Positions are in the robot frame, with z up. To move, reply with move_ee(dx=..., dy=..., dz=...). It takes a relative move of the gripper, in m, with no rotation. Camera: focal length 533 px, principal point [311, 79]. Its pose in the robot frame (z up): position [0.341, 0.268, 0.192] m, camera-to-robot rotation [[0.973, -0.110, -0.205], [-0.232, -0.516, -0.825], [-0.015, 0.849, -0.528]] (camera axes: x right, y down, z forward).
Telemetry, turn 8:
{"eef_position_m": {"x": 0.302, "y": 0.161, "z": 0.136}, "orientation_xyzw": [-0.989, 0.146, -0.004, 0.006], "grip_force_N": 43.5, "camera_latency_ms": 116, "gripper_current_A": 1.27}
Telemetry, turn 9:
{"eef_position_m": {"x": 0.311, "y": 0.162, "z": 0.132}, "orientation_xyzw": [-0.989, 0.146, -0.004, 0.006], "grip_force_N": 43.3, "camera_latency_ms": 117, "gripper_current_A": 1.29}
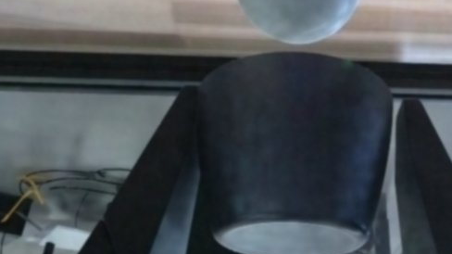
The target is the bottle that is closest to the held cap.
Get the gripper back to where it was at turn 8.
move_ee(dx=-0.009, dy=-0.001, dz=0.004)
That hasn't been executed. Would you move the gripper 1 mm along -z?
move_ee(dx=0.000, dy=0.000, dz=-0.001)
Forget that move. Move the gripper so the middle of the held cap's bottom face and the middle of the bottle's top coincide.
move_ee(dx=0.000, dy=0.002, dz=-0.021)
